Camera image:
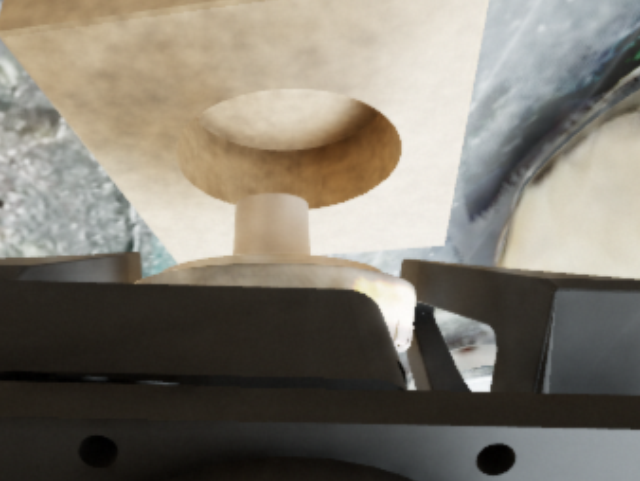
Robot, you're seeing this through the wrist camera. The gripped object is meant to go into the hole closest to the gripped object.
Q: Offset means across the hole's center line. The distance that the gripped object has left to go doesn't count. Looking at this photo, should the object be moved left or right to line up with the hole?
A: It should be moved right.

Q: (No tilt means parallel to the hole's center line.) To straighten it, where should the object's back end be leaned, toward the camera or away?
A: It should be leaned toward the camera.

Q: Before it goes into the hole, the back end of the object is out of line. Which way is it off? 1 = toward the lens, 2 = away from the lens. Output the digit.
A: 2

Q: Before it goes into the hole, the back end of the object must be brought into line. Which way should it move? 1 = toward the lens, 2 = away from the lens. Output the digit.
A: 1
